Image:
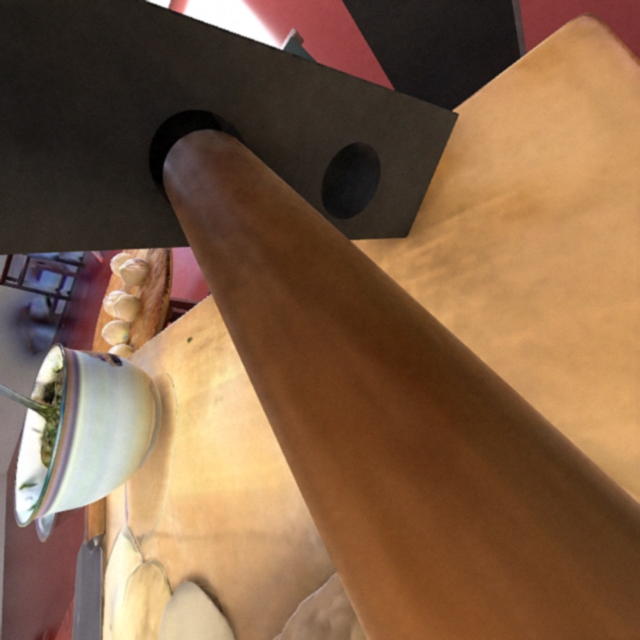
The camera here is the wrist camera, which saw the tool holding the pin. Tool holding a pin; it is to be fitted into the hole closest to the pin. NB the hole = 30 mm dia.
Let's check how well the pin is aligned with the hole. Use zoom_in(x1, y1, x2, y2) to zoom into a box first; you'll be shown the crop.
zoom_in(60, 90, 420, 450)
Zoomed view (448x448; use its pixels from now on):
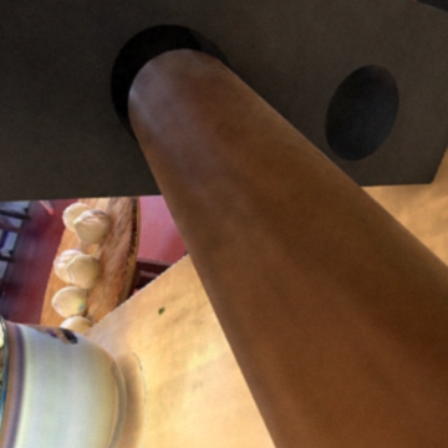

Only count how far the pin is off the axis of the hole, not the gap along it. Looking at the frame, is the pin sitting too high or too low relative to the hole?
Too low

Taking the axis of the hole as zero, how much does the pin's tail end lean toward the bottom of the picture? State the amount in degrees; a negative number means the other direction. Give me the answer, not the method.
3

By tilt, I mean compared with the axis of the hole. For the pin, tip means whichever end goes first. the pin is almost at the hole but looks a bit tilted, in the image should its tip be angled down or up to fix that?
its tip should be angled down.
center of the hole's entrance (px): (180, 99)
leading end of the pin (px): (190, 112)
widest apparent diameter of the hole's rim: 139 px
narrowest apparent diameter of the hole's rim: 123 px
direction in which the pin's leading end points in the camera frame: [-0.49, -0.65, 0.58]
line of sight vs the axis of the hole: 21°
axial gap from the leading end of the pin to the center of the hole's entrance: 3.3 mm
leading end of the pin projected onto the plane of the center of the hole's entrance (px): (186, 108)
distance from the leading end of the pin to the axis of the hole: 2.5 mm
